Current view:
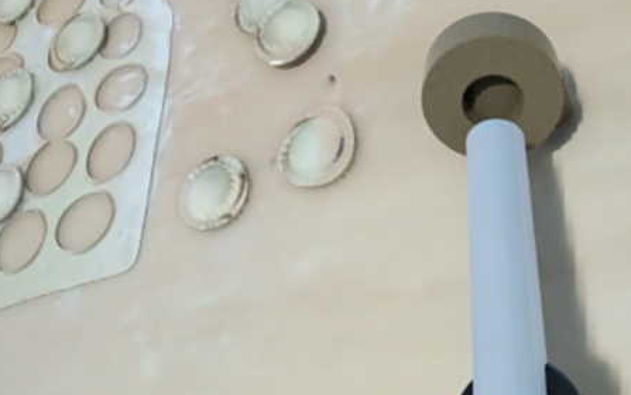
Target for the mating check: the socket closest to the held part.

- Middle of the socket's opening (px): (493, 103)
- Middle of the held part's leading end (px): (495, 140)
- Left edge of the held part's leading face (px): (466, 142)
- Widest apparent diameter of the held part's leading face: 58 px
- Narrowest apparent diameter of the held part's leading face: 42 px
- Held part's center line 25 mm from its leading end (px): (498, 185)
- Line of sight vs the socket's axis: 32 degrees
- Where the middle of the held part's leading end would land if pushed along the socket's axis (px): (493, 97)
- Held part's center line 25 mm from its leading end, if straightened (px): (497, 177)
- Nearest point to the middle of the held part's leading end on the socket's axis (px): (495, 146)

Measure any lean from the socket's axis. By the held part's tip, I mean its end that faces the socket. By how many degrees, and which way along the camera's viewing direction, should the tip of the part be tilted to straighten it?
9° away from the camera

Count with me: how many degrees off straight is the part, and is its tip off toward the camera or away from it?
9 degrees, toward the camera.

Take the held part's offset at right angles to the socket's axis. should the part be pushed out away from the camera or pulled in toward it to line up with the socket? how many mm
pushed out away from the camera, 2.8 mm

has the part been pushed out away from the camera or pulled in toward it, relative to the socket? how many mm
pulled in toward the camera, 2.8 mm

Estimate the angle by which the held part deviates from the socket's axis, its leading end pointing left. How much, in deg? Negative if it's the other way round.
1
